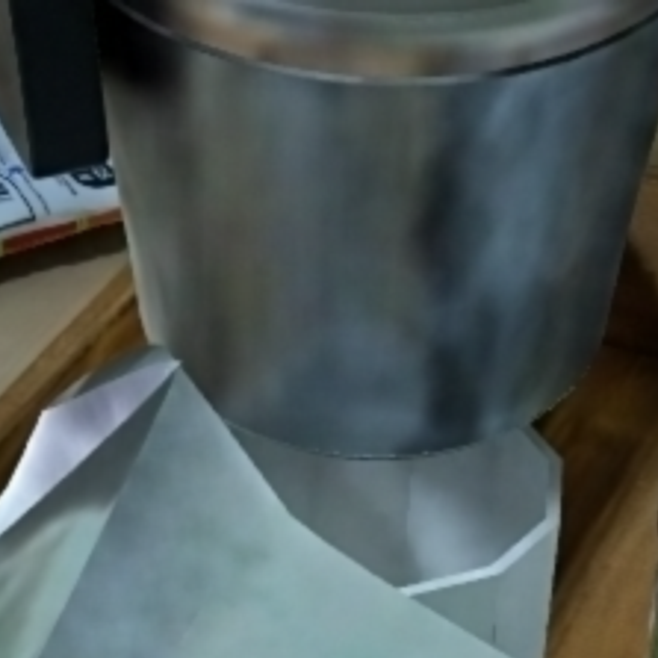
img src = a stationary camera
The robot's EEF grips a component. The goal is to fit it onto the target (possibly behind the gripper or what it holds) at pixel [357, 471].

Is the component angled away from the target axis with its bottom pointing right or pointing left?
right
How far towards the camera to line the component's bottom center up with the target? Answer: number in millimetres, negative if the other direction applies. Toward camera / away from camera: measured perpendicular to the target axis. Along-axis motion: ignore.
15.1
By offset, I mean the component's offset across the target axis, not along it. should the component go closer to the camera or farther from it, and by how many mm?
closer to the camera, 15.1 mm
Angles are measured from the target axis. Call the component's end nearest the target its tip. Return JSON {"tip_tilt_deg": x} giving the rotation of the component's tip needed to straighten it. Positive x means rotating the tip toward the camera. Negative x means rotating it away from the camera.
{"tip_tilt_deg": 11.3}
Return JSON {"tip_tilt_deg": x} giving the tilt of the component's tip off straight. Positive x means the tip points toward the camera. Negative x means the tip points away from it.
{"tip_tilt_deg": -11.3}
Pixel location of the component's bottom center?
(374, 297)
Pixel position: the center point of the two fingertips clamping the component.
(394, 101)
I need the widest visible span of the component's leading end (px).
468
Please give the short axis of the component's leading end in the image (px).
312
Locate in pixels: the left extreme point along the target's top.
(146, 457)
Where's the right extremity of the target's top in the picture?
(566, 485)
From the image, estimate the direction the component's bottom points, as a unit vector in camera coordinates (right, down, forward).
[-0.04, 0.68, 0.73]
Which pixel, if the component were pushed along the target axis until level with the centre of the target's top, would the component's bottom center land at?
(367, 392)
